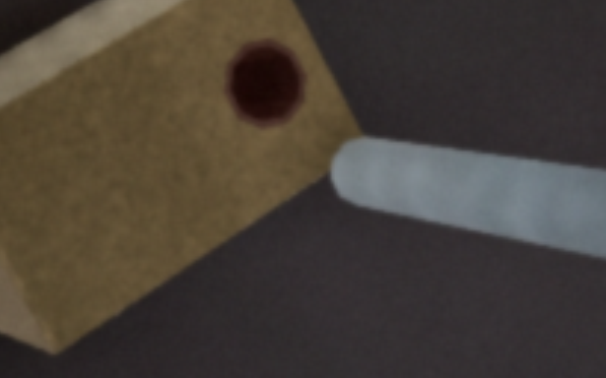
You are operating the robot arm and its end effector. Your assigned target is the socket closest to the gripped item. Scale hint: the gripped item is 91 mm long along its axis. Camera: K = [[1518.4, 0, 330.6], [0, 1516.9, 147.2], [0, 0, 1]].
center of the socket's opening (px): (265, 83)
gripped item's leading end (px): (356, 170)
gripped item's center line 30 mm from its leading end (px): (559, 206)
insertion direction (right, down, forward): [-0.45, 0.00, 0.89]

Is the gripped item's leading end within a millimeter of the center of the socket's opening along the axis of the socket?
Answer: yes
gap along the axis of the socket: 0.9 mm
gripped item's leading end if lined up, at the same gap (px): (269, 83)
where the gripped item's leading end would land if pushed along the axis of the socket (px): (351, 170)

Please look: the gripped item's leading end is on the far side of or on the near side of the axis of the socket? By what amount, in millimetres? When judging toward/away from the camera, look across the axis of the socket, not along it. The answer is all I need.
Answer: far side, 8.5 mm

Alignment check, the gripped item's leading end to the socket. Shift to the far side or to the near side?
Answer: near side

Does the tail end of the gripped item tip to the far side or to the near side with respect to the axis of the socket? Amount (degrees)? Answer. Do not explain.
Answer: far side, 4°

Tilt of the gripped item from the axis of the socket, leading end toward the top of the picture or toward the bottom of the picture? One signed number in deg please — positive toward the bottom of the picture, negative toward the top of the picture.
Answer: -5

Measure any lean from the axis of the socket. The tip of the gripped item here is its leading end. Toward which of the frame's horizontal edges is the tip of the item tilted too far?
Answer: Toward the top edge
